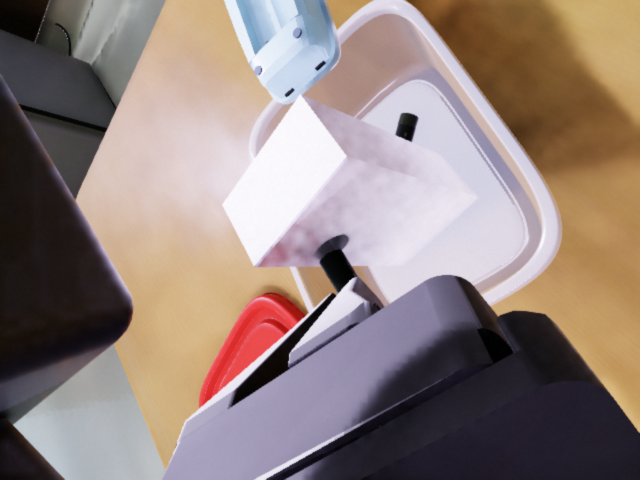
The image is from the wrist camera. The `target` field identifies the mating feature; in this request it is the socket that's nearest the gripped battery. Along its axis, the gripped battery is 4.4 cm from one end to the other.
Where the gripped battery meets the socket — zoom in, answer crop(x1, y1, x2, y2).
crop(270, 210, 370, 310)
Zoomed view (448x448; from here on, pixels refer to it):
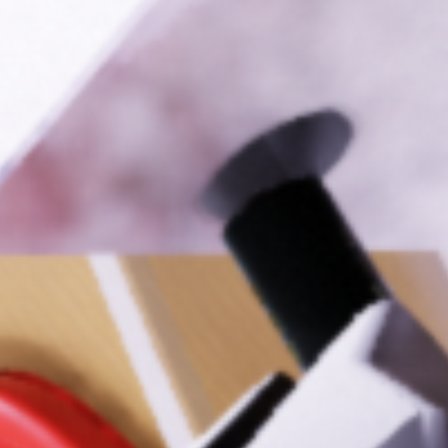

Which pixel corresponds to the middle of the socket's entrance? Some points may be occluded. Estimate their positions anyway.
[278, 168]

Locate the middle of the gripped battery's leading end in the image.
[261, 193]

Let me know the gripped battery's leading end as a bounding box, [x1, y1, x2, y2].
[213, 160, 309, 226]

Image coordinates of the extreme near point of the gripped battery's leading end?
[252, 180]

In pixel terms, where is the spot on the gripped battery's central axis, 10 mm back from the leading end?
[320, 287]

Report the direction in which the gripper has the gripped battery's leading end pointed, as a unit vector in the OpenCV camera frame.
[-0.50, -0.80, 0.32]

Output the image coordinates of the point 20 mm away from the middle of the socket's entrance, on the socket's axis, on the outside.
[394, 351]

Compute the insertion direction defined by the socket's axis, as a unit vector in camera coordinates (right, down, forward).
[-0.48, -0.76, 0.45]

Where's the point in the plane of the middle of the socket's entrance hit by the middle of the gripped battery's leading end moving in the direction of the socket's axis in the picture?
[255, 184]

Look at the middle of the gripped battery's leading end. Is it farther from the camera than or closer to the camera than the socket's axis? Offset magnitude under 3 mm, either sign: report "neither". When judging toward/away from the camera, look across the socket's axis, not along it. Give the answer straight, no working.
neither

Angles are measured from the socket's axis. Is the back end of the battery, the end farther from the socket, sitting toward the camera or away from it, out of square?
Away from it

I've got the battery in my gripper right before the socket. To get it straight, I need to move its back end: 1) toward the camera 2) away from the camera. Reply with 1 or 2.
1

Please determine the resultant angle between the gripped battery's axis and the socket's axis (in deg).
7.7°
